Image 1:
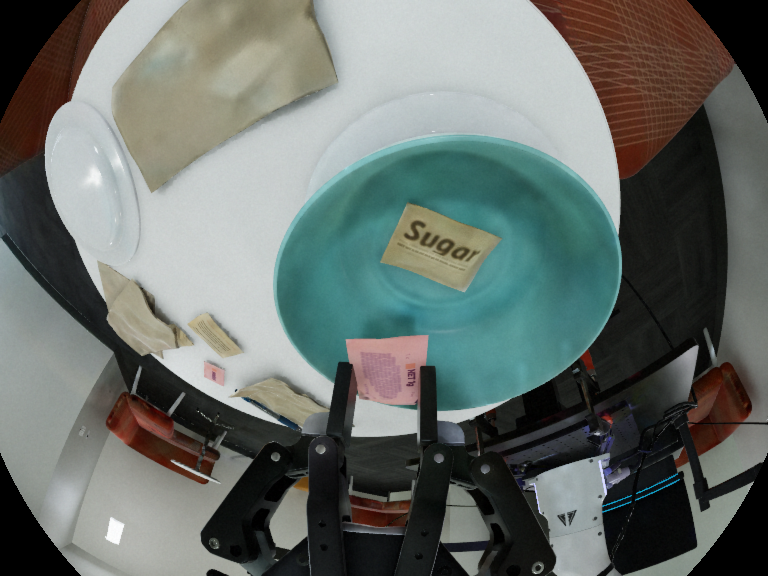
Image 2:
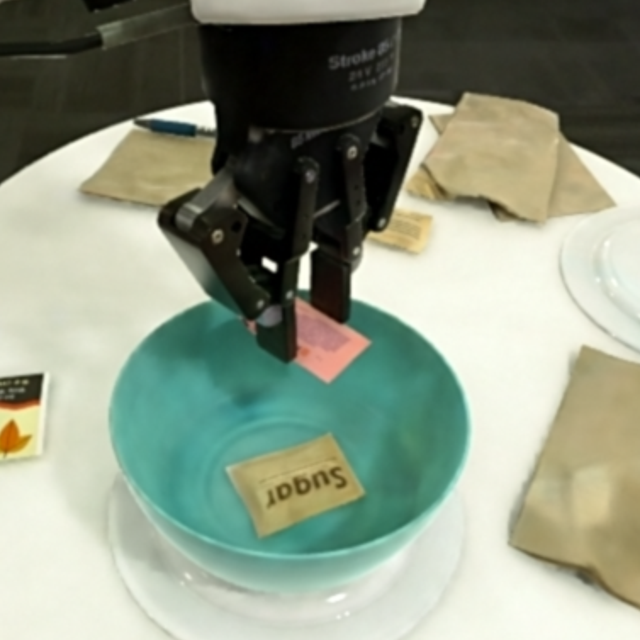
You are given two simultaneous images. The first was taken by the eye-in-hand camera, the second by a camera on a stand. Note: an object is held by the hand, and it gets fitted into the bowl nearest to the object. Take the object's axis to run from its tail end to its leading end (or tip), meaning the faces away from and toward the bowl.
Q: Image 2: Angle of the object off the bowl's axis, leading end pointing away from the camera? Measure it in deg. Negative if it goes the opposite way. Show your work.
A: If it were straight, the object would be seen about 46° from end-on
It's seen about 47° from end-on
Its tail end leans 47 - 46 = 1° farther from the camera, so its leading end points closer to the camera
Answer: -1
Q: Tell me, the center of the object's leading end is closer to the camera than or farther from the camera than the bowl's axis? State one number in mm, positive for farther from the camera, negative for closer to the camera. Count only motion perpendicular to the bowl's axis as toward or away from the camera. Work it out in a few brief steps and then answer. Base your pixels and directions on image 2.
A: Image 2: leading end at [304, 340], bowl at [291, 403]
Image 1: leading end at [392, 369], bowl at [455, 331]
Let g be the gap along the axis, d the offset away from image 2's camera, and s the offset to the right in image 2
s ≈ 5.2 mm
In image 2 it looks 31.4 mm out along the axis: 0.67 g + 0.74 d - 0.01 s = 31.4
In image 1 it looks -32.0 mm across the axis (right is positive): -0.88 d - 0.47 s = -32.0
Solving: g = 9.8 mm, d = 33.6 mm
Answer: +33.6
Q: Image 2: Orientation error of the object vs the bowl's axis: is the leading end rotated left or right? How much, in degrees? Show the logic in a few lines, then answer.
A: Leading end at [304, 340]
10 mm back along its center line: [305, 325]
If it were straight, that would be at [305, 325]
The difference has a component of 0.2 px left
At about 2.05 px/mm, that's 0.2 / 2.05 = 0.1 mm
Its tail end leans asin(0.1 / 10) = 1° that way, so its leading end points right
Answer: 1° right
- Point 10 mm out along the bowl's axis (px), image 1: [457, 348]
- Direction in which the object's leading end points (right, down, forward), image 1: [0.07, -0.66, 0.75]
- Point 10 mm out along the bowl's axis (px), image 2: [291, 388]
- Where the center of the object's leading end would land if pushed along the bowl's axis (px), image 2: [304, 354]
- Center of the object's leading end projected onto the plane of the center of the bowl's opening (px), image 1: [393, 353]
